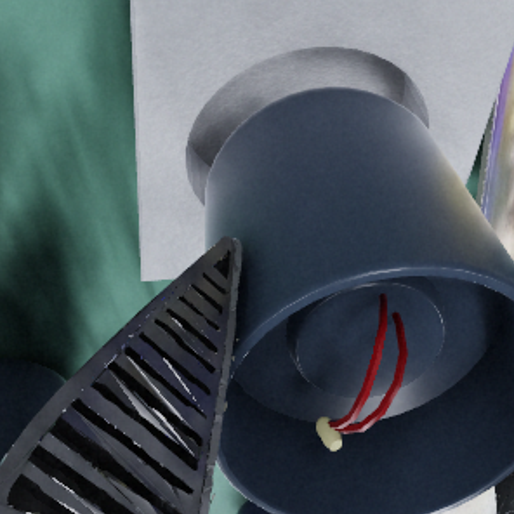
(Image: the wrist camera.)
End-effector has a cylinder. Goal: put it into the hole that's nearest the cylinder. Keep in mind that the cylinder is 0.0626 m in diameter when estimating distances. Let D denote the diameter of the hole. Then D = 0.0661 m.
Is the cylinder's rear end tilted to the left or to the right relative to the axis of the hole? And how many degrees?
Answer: 1 degree left
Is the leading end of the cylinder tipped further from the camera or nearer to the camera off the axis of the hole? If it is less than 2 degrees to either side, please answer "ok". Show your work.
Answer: If it were straight, the cylinder would be seen about 47° from end-on
It's seen about 35° from end-on
Its rear end leans 47 - 35 = 12° nearer to the camera, so its leading end points further from the camera
Answer: Further
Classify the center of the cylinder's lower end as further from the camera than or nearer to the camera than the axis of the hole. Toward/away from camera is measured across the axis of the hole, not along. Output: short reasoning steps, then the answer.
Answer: Leading end at [325, 192], hole at [310, 151]
Gap along the axis ≈ 9.5 mm
Pushed straight in, it lands at [317, 167]
Its miss has a component of 17.4 px further from the camera
Scale that way ≈ 2.68 px/mm
Offset = 17.4 / 2.68 = 6.5 mm
Answer: Further
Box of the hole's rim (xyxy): [185, 46, 429, 237]
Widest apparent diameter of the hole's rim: 249 px
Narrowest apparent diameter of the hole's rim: 183 px
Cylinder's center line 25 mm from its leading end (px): [343, 252]
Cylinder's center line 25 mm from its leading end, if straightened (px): [349, 267]
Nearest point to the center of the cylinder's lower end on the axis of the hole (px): [317, 176]
